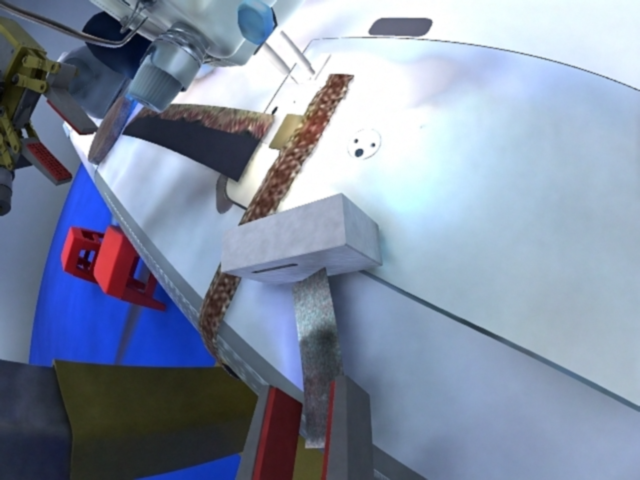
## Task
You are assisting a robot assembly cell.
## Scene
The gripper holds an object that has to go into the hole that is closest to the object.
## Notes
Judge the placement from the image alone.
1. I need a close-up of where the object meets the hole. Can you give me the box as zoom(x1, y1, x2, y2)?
zoom(200, 210, 470, 480)
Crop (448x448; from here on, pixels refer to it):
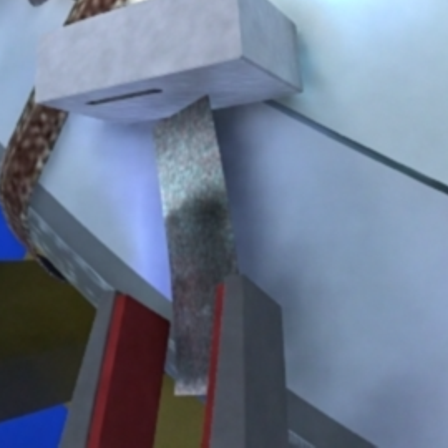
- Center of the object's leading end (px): [178, 111]
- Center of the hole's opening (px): [122, 97]
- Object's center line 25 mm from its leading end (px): [186, 188]
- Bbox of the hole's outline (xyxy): [85, 88, 162, 104]
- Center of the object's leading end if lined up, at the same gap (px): [122, 110]
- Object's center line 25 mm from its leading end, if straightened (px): [181, 192]
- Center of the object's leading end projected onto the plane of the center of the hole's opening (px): [178, 99]

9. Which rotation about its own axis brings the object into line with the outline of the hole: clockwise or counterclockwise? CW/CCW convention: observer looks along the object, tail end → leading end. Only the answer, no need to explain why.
Clockwise

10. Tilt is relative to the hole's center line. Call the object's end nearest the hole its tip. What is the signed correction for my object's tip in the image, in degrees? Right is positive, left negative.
2°

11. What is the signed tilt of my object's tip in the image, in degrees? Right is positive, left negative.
-2°

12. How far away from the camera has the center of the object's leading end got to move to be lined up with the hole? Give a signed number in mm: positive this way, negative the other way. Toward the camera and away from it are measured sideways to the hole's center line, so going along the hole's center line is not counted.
-3.4

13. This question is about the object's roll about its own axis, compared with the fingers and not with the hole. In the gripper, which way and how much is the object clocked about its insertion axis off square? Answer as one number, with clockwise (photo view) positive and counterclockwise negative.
-16°

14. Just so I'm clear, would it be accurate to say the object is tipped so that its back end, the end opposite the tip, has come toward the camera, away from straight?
Yes

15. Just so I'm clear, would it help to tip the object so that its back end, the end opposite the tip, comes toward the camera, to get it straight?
No
